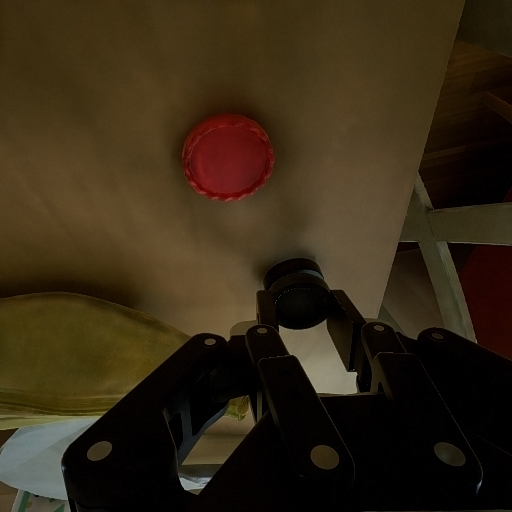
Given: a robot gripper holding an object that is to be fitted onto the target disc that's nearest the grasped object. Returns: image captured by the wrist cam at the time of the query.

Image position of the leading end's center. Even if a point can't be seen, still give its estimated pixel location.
x=298, y=297
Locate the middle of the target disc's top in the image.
x=295, y=288
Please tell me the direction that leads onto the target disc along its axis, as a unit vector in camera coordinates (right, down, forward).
[-0.18, -0.73, 0.66]
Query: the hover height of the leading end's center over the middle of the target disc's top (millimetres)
7.7
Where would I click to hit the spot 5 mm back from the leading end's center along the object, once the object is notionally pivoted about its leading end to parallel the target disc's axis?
x=301, y=305
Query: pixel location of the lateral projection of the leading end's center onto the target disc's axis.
x=299, y=300
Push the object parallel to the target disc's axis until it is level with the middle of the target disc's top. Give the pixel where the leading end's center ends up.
x=294, y=285
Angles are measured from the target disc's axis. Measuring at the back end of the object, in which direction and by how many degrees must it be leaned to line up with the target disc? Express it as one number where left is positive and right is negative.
-6°
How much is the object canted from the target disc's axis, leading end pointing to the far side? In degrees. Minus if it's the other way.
15
